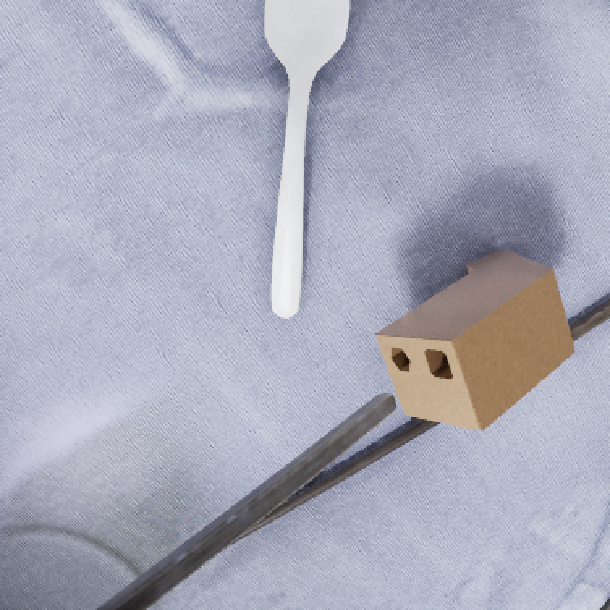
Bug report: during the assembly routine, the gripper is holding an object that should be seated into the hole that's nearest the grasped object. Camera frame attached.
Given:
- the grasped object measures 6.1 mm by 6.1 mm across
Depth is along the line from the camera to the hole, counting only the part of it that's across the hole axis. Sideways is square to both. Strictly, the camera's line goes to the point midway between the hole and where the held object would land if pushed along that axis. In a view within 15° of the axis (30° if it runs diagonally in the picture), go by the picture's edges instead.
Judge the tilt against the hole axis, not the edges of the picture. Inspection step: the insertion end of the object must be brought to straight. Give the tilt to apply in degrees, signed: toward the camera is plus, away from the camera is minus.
12°
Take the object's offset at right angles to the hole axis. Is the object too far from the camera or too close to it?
Too close to the camera, by 7 mm.
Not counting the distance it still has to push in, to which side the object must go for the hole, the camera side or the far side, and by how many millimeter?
To the far side, 7 mm.
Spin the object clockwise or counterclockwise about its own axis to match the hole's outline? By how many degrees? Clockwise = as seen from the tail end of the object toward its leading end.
Unclear from this view: probably between 23 degrees clockwise and 13 degrees counterclockwise. I'd look again from closer, or from another side.
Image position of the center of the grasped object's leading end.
(390, 399)
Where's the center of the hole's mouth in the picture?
(438, 364)
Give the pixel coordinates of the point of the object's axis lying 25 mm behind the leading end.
(339, 439)
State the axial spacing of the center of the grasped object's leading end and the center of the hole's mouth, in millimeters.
27
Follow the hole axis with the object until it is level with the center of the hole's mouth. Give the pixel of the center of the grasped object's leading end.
(448, 357)
